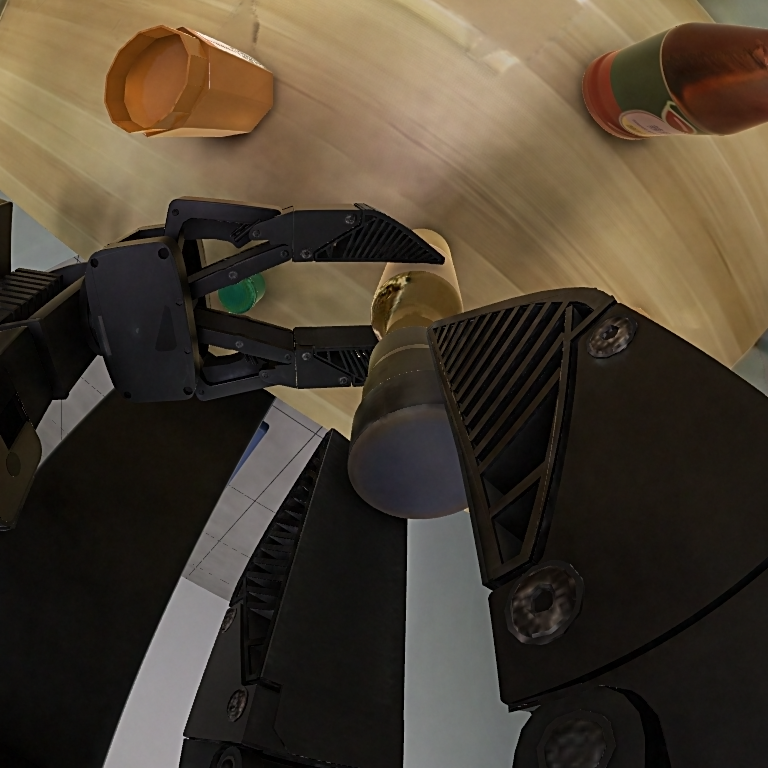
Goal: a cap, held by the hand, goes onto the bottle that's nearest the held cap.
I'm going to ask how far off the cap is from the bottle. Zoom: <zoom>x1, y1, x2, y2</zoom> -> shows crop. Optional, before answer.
<zoom>250, 160, 630, 540</zoom>
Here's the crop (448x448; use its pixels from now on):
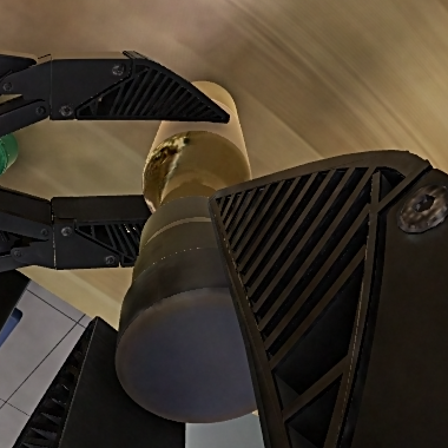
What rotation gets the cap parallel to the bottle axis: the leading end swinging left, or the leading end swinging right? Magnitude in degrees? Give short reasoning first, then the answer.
Leading end at (192, 243)
30 mm back along its center line: (203, 314)
If it were straight, that would be at (185, 319)
The difference has a component of 17.4 px right
At about 5.05 px/mm, that's 17.4 / 5.05 = 3.4 mm
Its tail end leans asin(3.4 / 30) = 7° that way, so its leading end points left
Answer: right, 7 degrees
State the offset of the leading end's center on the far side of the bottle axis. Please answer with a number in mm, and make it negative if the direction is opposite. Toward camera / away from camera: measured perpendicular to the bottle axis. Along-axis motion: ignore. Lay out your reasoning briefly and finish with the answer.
Leading end at (192, 243), bottle at (194, 217)
Gap along the axis ≈ 38.7 mm
Pushed straight on, it lands at (197, 184)
Its miss has a component of 32.6 px towards the camera
Scale that way ≈ 2.68 px/mm
Offset = 32.6 / 2.68 = 12.2 mm
Answer: -12.2
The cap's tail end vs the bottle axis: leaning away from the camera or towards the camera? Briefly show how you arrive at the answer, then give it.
If it were straight, the cap would be seen about 30° from end-on
It's seen about 28° from end-on
Its tail end leans 30 - 28 = 2° towards the camera, so its leading end points away from the camera
Answer: towards
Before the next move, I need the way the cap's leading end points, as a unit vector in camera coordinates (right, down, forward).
[-0.01, -0.51, 0.86]
